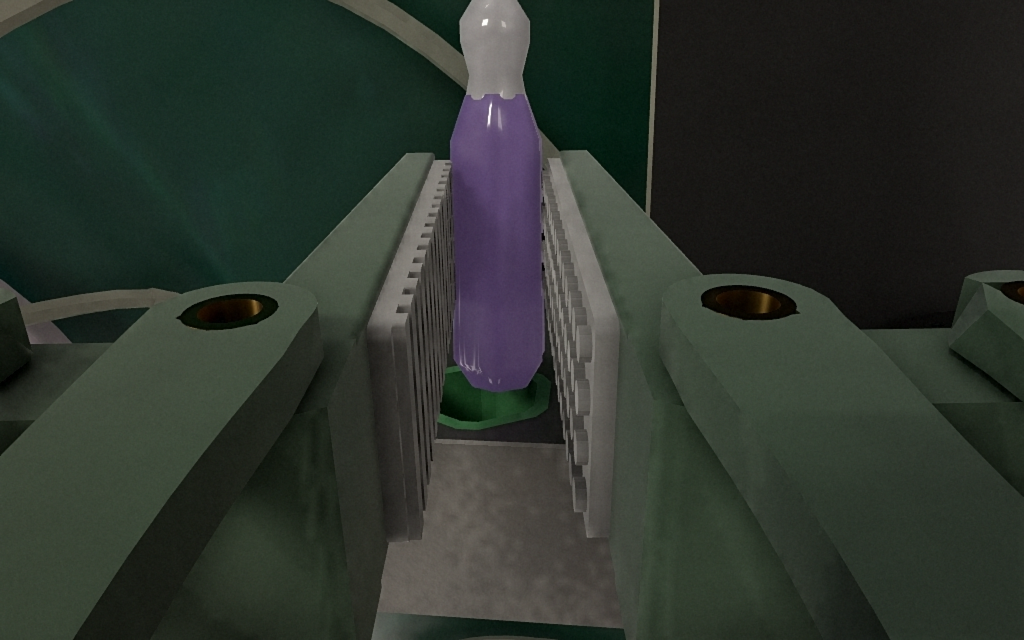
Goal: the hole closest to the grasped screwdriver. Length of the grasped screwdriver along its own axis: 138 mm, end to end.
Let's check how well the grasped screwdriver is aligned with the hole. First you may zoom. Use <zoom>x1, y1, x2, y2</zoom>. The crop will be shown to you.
<zoom>360, 40, 850, 530</zoom>
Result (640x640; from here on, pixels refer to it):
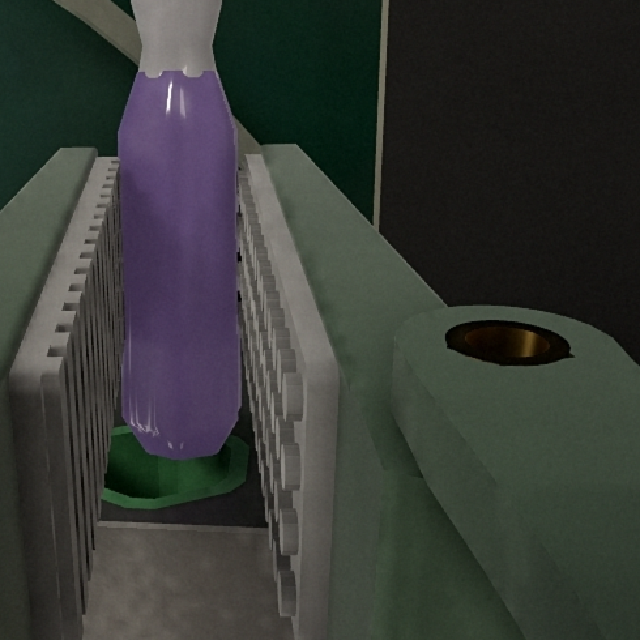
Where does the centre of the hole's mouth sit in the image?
(156, 460)
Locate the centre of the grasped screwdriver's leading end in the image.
(183, 446)
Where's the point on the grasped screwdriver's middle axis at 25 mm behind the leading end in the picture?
(180, 260)
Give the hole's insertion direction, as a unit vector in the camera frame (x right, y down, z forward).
[0.01, 0.93, 0.36]
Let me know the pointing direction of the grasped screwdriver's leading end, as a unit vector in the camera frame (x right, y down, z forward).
[0.01, 0.97, 0.25]
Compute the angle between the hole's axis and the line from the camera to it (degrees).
63.1
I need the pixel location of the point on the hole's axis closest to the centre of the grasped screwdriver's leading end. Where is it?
(155, 444)
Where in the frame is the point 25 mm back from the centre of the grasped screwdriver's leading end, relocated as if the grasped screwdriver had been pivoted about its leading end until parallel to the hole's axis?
(179, 265)
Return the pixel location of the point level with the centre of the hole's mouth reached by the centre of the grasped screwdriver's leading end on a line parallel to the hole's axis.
(183, 462)
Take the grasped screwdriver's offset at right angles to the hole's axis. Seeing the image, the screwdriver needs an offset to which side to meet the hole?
The left
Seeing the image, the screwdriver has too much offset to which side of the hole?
The right
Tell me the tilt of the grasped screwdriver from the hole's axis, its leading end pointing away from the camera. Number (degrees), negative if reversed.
-6.8
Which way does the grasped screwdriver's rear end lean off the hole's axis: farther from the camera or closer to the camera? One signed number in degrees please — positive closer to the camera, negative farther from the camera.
-6.8
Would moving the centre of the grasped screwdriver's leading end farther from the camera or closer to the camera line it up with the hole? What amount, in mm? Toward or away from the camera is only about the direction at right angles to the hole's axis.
1 mm farther
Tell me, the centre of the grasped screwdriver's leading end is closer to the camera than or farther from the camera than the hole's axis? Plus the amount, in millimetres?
1 mm closer
